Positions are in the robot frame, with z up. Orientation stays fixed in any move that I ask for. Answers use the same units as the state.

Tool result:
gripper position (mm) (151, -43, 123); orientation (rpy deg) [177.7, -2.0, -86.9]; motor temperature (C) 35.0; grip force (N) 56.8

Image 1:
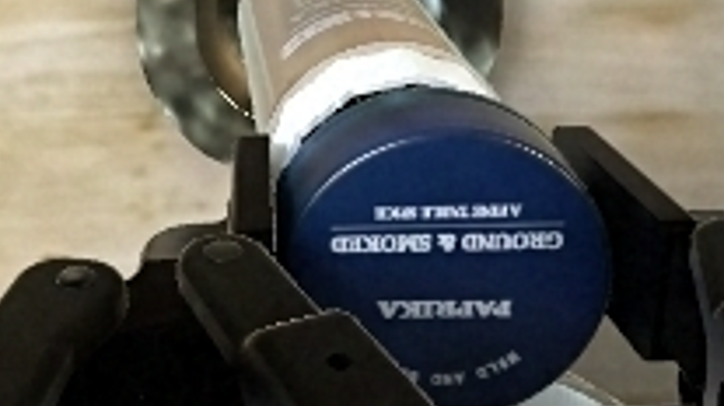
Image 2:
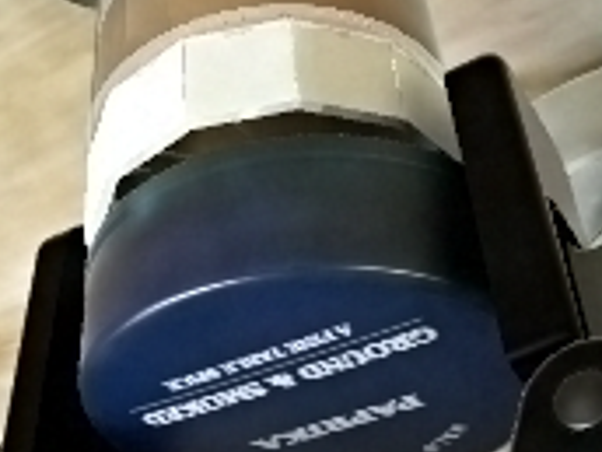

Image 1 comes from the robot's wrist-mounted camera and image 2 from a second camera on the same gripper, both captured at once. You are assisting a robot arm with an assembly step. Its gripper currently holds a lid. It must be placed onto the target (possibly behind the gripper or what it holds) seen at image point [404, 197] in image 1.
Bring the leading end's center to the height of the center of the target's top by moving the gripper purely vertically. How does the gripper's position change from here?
(0, 0, -6)
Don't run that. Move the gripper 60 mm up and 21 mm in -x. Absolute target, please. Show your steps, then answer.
Now at (151, -43, 123)
Move by (-21, 0, 60)
x: 151 - 21 = 130
y: -43 + 0 = -43
z: 123 + 60 = 183
Answer: (130, -43, 183)
